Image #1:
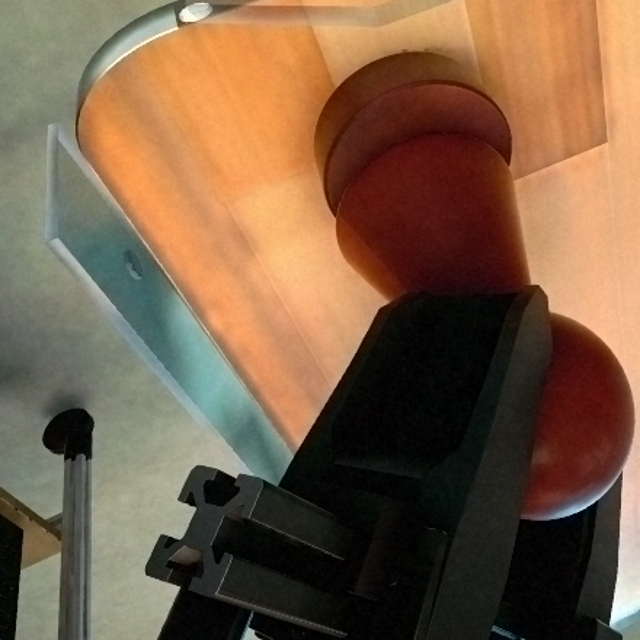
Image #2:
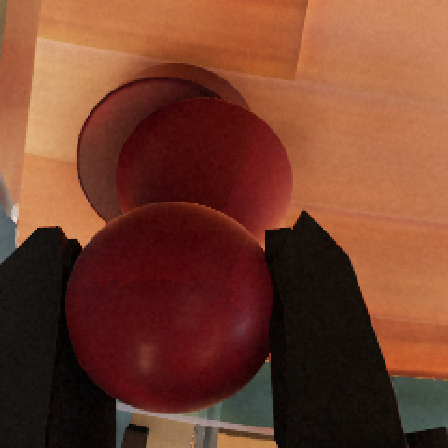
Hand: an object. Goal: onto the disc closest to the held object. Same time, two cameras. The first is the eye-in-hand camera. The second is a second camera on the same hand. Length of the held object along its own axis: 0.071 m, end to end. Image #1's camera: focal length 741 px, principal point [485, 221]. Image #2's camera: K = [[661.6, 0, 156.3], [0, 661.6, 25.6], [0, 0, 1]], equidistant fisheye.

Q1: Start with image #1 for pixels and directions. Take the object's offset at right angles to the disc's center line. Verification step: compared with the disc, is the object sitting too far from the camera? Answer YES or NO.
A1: YES
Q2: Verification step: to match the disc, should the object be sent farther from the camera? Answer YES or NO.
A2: NO
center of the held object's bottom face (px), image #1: [426, 211]
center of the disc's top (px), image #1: [423, 172]
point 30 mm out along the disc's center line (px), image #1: [478, 266]
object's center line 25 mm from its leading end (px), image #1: [468, 289]
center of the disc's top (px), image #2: [162, 165]
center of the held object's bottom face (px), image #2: [204, 182]
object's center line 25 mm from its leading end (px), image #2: [193, 227]
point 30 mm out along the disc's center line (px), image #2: [141, 217]
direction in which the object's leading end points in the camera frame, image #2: [0.15, -0.11, 0.98]
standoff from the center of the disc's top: 0 mm
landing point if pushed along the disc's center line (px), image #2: [204, 181]
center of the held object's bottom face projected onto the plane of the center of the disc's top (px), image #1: [426, 210]
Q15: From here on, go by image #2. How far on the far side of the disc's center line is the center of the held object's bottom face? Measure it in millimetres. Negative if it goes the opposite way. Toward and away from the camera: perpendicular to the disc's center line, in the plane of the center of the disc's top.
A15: +1
